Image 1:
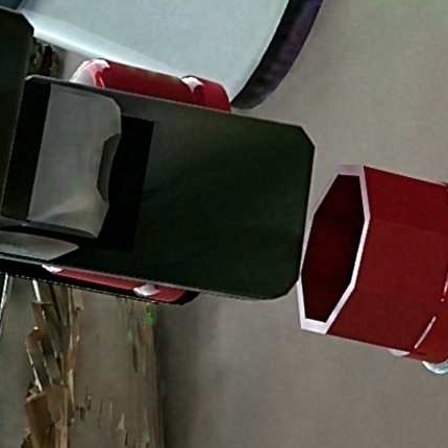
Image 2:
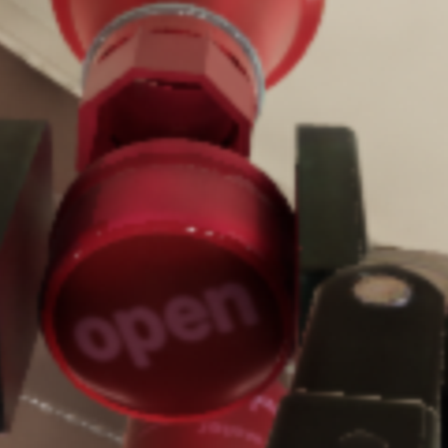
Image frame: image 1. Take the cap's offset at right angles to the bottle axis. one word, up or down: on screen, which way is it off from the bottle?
up
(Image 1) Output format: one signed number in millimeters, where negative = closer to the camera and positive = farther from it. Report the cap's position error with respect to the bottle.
3.1
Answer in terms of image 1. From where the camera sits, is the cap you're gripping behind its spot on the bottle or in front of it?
Behind
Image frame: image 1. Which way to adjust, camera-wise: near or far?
Near.
